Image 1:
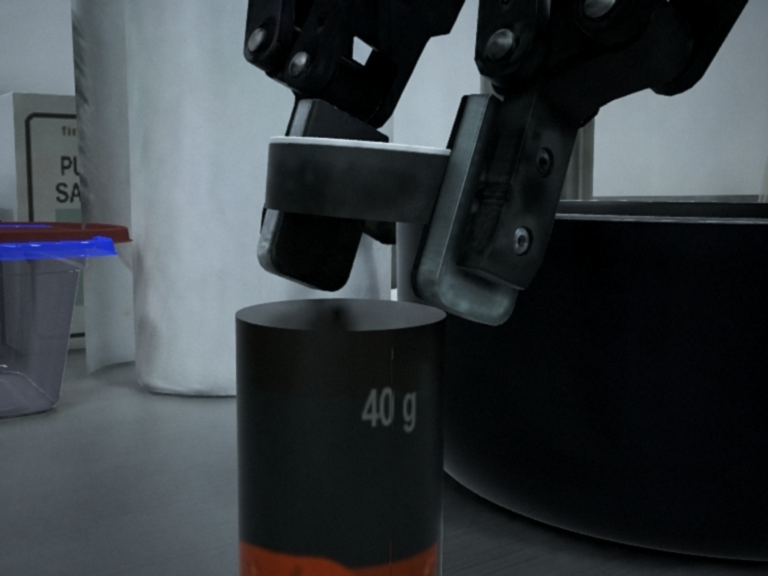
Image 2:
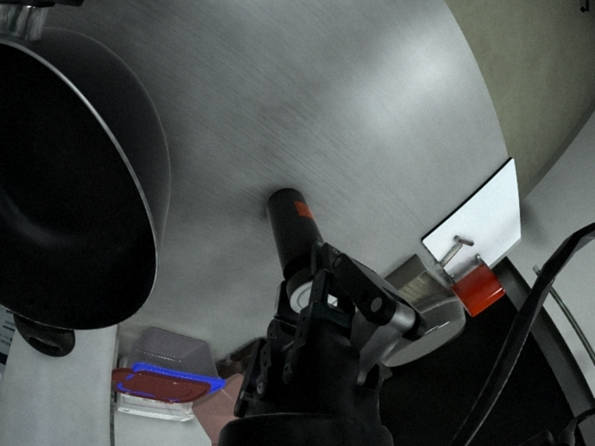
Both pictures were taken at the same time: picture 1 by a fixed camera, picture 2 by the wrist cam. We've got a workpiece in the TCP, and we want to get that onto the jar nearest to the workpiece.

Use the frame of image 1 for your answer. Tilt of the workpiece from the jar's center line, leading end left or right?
Left
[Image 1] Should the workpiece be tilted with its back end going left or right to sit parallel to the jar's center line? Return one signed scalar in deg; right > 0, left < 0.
-4
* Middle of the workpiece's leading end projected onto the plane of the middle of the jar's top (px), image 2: (307, 265)
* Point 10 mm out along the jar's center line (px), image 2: (311, 279)
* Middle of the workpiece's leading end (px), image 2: (314, 284)
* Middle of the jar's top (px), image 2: (308, 269)
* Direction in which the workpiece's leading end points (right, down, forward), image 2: [-0.21, -0.59, 0.78]
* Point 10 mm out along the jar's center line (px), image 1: (341, 260)
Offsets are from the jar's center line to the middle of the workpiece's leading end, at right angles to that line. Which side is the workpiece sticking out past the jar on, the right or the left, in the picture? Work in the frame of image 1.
right
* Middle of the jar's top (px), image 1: (341, 311)
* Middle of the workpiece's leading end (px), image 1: (372, 215)
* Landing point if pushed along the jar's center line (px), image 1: (371, 312)
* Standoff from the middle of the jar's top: 18.5 mm
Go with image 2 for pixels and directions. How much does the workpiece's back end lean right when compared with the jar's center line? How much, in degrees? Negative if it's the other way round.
0
